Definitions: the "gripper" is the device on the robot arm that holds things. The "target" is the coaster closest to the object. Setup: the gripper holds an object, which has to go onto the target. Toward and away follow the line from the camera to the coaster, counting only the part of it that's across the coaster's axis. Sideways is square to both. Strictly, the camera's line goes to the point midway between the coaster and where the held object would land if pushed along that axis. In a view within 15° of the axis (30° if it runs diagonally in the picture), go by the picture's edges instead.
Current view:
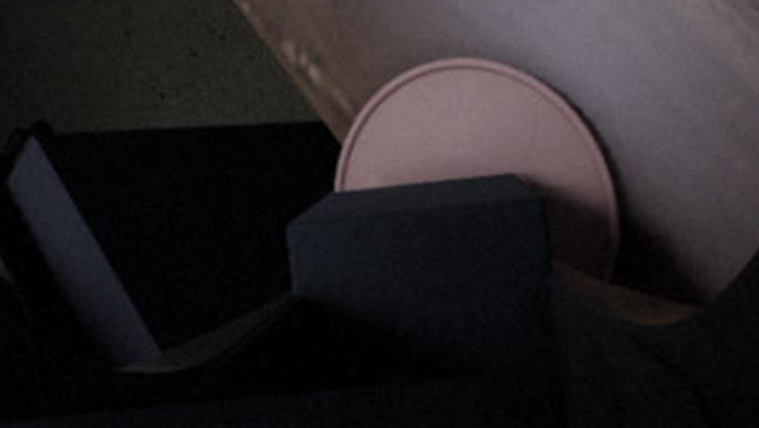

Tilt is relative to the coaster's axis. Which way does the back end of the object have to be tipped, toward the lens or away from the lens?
Away from the lens

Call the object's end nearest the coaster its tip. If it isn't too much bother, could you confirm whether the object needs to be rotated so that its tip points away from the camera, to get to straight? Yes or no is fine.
No

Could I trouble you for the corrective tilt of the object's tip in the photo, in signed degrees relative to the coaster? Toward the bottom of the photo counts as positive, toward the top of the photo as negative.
+11°

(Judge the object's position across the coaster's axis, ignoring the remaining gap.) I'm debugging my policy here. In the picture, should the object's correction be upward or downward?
Upward

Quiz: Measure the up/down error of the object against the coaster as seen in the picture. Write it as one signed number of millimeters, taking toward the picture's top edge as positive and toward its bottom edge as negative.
-13 mm

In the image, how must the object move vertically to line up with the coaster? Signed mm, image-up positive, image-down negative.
+13 mm

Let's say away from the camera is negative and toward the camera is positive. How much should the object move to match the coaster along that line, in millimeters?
+8 mm

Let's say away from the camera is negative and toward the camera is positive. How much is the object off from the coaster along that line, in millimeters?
-8 mm
